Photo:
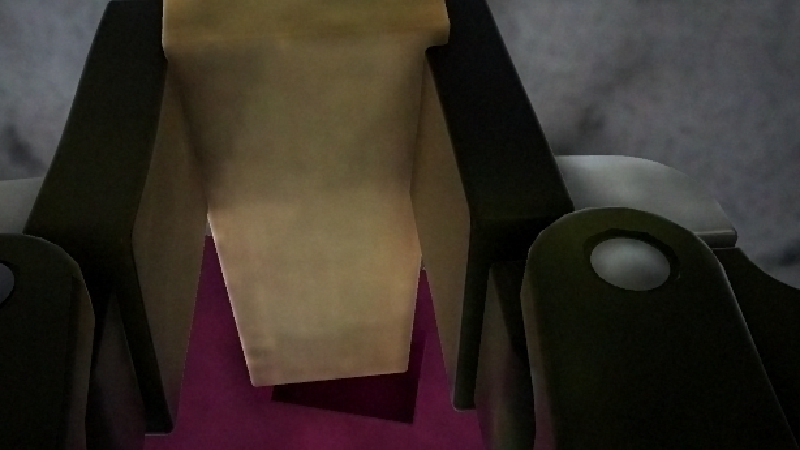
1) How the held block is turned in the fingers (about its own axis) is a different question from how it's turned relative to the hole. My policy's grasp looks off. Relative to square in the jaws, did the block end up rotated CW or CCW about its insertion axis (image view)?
CCW

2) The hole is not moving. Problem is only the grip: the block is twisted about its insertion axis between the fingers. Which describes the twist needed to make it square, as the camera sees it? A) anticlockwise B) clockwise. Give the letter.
B

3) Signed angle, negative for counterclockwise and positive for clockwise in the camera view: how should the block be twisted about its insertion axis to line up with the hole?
15.8°

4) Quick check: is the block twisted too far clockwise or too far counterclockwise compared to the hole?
counterclockwise

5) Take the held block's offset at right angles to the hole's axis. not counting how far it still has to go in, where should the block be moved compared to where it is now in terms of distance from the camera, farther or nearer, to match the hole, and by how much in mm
nearer, 3.1 mm

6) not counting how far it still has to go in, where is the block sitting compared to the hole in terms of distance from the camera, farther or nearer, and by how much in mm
farther, 3.1 mm

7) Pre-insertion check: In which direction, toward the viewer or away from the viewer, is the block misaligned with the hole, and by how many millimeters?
Away from the viewer, 3.1 mm

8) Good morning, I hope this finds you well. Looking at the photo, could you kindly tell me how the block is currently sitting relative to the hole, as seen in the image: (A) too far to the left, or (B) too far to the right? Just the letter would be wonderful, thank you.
A

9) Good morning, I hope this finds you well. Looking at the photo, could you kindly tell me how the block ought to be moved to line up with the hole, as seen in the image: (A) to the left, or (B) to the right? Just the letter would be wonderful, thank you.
B
